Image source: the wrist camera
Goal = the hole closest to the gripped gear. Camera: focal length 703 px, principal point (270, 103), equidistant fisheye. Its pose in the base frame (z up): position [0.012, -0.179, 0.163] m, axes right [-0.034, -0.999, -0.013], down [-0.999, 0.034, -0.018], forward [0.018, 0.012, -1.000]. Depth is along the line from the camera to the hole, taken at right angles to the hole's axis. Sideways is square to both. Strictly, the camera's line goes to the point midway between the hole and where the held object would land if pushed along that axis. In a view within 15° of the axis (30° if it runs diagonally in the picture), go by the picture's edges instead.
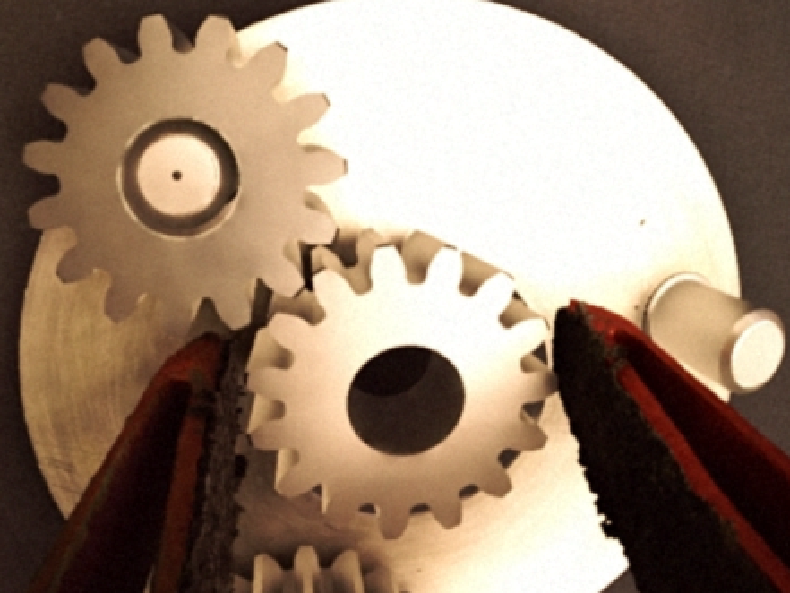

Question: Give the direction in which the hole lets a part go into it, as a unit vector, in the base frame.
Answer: [0.00, 0.00, -1.00]

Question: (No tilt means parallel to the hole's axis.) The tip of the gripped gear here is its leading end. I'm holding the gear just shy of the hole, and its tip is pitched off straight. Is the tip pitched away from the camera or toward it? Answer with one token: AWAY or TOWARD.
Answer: AWAY

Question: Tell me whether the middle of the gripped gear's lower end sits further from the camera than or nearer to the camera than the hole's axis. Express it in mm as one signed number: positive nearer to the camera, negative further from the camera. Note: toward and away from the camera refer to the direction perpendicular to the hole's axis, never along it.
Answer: 11

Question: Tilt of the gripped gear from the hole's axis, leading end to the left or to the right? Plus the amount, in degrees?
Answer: 0 deg

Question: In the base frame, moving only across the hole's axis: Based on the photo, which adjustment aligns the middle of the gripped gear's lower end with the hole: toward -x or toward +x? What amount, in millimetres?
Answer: -x, 9 mm

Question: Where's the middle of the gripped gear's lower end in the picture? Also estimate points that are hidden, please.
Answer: (385, 353)

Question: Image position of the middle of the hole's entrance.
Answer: (409, 395)

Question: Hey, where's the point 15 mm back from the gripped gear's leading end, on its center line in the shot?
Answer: (396, 379)

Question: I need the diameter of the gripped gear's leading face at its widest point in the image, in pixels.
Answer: 255 px

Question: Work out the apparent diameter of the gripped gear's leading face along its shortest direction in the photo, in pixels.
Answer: 238 px

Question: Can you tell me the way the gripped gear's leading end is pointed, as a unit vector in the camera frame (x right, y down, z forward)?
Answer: [0.05, 0.09, 0.99]

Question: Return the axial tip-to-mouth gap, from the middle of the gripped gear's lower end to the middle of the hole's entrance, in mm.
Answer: 4 mm

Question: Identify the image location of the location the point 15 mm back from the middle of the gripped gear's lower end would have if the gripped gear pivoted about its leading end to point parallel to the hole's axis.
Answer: (400, 386)

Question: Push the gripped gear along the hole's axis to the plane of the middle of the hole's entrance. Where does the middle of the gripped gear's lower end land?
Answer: (382, 346)

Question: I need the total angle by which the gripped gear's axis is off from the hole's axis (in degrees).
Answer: 5 deg
